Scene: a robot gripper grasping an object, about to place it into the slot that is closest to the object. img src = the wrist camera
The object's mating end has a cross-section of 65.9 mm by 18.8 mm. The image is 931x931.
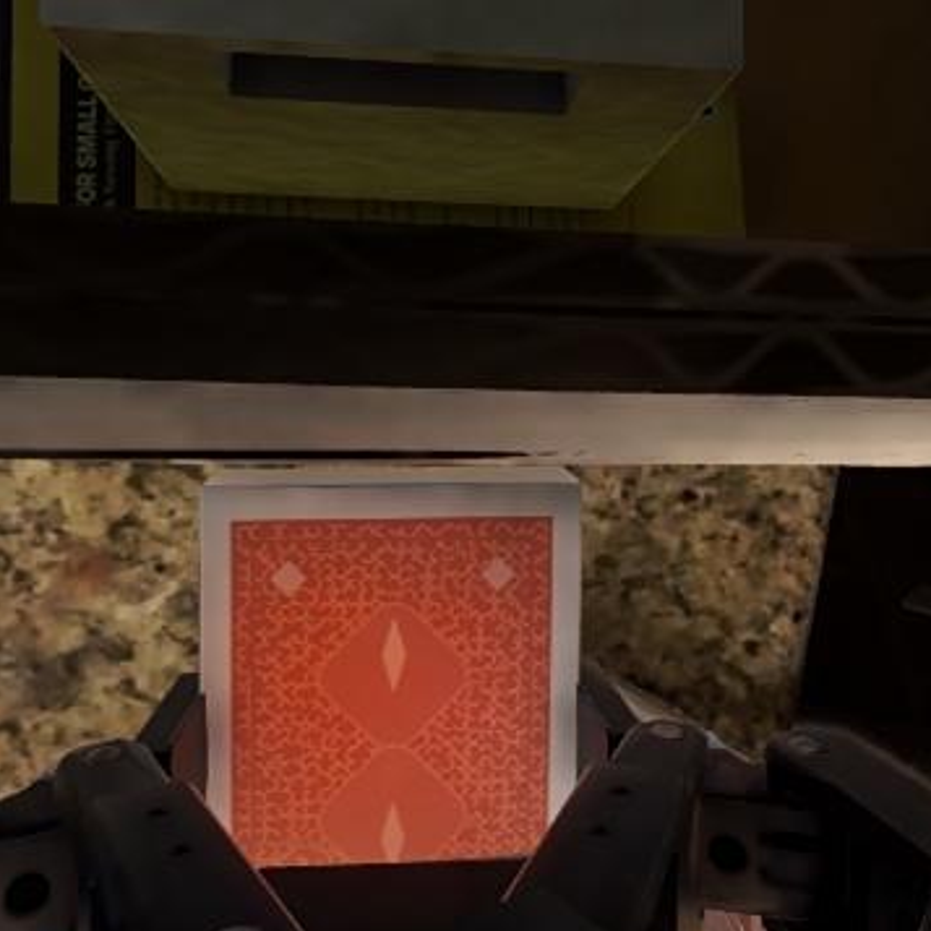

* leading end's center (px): [395, 475]
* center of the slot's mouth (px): [402, 85]
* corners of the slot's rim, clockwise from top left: [209, 49], [588, 73], [565, 115], [230, 96]
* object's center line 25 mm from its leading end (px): [395, 610]
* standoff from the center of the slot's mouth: 74.1 mm
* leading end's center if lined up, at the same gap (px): [396, 474]
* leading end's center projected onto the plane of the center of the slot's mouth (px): [402, 81]

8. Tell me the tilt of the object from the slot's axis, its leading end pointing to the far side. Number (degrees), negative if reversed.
-8

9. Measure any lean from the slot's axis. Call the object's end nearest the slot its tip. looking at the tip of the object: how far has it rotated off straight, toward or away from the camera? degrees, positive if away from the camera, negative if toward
-8°
